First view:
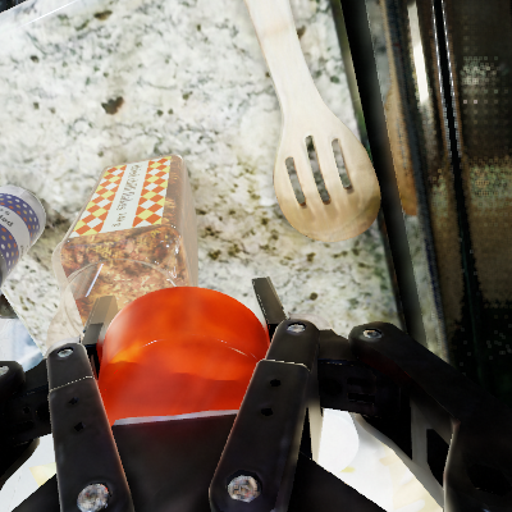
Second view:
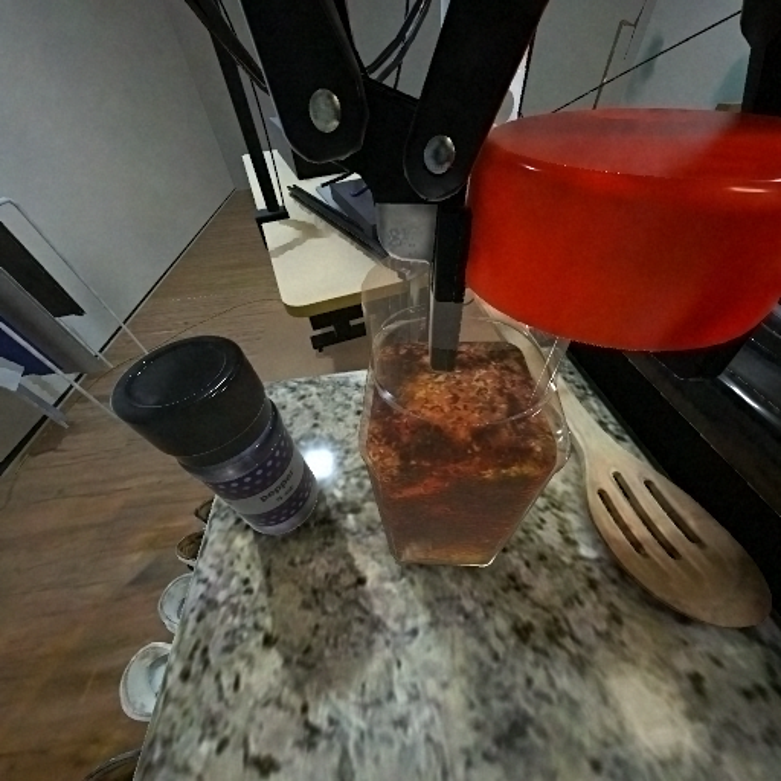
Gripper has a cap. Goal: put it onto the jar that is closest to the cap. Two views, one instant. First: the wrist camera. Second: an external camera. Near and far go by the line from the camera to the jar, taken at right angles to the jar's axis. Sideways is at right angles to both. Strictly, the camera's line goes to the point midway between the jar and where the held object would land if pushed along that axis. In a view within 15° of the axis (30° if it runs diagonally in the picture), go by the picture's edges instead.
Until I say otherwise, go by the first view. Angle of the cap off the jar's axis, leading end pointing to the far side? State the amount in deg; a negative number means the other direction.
0

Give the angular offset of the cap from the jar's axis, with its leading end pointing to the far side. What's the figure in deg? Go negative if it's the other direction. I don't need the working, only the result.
0

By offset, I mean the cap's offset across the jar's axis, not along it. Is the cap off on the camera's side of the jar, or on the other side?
the camera's side

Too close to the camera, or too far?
Too close.

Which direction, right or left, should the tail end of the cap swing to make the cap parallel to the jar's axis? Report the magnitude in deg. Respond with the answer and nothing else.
1° left

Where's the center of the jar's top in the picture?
(115, 351)

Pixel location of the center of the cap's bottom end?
(185, 352)

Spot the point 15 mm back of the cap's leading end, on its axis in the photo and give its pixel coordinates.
(186, 388)

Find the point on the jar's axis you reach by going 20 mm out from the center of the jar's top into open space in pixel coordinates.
(105, 397)

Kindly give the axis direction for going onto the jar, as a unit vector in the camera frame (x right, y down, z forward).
[0.06, -0.41, 0.91]

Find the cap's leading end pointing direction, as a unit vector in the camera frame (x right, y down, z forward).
[0.04, -0.42, 0.91]

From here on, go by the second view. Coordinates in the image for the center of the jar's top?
(467, 280)

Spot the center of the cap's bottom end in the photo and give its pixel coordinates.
(589, 265)

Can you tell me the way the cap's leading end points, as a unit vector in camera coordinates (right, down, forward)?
[0.05, 0.66, 0.75]

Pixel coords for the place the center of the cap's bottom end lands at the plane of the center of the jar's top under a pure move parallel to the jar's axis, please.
(583, 279)

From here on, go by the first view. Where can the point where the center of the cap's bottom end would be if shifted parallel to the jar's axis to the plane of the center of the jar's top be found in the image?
(185, 345)

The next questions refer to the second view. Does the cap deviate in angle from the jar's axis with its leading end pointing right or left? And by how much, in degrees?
1° left
